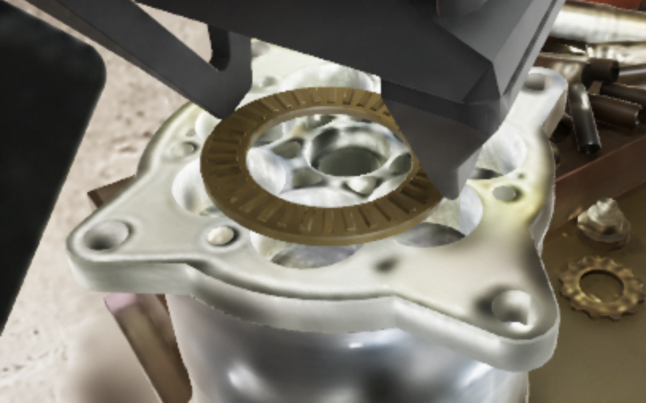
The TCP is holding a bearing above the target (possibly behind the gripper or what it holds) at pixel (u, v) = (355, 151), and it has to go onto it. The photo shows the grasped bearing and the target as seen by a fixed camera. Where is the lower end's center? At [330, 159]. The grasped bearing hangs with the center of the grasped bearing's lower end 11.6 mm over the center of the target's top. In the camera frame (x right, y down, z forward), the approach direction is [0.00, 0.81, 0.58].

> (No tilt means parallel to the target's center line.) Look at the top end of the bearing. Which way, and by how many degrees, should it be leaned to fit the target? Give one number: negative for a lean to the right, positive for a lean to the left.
+4°
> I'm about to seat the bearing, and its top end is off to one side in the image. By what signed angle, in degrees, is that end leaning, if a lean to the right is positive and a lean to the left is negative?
4°
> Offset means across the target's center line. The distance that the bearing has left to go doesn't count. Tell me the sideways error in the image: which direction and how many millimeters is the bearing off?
Left, 7.1 mm
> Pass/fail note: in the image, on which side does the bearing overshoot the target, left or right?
Left
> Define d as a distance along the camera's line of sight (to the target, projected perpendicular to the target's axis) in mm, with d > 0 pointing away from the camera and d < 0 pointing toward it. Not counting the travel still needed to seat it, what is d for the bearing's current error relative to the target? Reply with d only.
-19.5
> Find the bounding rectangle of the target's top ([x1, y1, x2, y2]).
[43, 33, 583, 347]
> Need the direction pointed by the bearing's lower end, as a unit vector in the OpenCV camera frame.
[-0.06, 0.81, 0.59]
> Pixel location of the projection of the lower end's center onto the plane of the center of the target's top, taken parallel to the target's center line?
[332, 194]
